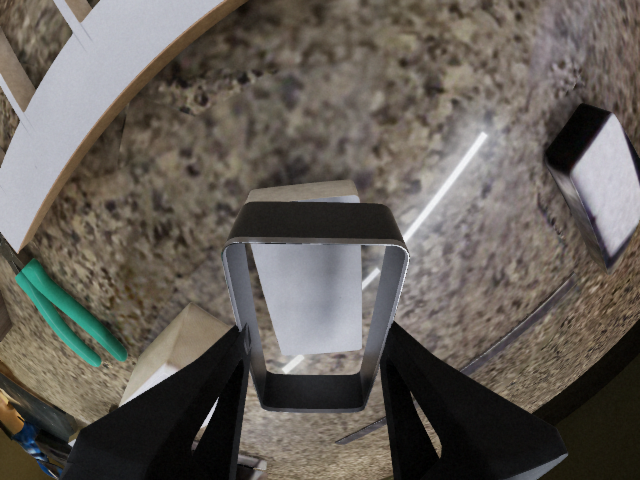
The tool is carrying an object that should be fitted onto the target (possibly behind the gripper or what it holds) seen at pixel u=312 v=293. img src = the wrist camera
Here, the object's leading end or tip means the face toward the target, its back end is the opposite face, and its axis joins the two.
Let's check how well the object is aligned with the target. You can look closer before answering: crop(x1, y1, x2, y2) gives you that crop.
crop(100, 60, 490, 450)
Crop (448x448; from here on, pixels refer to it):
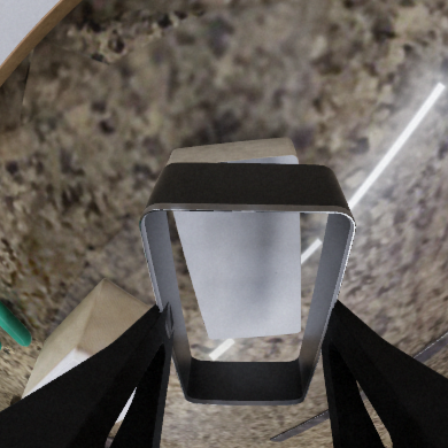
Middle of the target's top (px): (244, 267)
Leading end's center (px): (246, 290)
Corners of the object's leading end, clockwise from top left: (157, 162), (339, 165), (299, 361), (190, 360)
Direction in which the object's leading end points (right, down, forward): [-0.01, -0.55, 0.83]
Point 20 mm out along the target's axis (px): (244, 301)
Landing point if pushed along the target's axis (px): (245, 252)
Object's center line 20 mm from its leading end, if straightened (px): (246, 333)

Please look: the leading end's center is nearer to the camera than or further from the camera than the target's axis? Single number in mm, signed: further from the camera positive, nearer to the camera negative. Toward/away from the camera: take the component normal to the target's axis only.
-9

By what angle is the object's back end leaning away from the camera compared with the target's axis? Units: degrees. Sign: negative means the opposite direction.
2

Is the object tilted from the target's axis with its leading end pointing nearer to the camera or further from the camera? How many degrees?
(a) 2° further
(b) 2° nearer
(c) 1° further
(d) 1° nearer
b

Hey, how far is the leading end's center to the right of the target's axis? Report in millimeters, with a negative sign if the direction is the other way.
1

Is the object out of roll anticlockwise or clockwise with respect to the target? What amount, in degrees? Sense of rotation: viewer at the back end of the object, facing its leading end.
Clockwise, 7°

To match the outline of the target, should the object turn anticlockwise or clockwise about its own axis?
Anticlockwise
